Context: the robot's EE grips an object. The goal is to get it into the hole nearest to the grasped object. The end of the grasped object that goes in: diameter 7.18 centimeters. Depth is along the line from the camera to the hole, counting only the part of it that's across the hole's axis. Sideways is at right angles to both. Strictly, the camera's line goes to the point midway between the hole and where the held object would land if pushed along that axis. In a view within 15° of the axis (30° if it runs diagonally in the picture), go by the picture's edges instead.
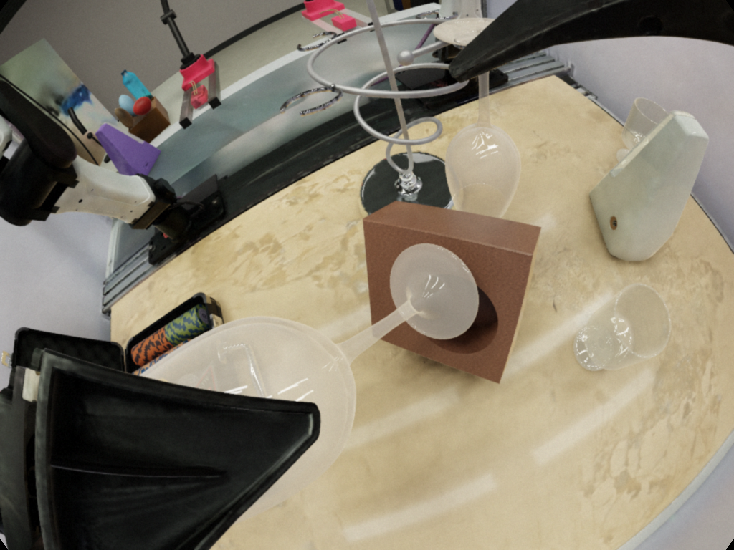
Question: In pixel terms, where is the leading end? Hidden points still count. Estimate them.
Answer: [432, 292]
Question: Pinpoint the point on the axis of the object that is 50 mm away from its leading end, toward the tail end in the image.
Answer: [390, 322]
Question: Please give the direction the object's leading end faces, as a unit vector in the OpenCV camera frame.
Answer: [0.65, -0.31, 0.69]
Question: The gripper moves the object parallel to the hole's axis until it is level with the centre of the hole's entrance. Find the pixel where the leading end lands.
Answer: [441, 281]
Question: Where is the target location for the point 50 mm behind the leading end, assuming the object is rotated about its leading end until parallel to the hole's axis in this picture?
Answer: [397, 333]
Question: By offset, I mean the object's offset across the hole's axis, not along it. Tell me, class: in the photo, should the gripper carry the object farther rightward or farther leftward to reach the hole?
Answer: It should carry it farther rightward.
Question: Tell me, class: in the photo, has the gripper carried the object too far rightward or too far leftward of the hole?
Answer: It has carried it too far leftward.
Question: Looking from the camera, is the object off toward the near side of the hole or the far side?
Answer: Near side
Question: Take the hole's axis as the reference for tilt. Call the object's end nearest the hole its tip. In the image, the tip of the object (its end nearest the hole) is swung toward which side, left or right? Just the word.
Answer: right
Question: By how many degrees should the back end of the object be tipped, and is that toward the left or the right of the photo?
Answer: 9°, toward the right.
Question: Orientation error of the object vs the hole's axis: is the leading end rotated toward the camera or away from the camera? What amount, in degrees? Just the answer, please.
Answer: Away, 5°
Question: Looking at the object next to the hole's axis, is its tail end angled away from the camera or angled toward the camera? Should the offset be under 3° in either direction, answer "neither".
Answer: Toward
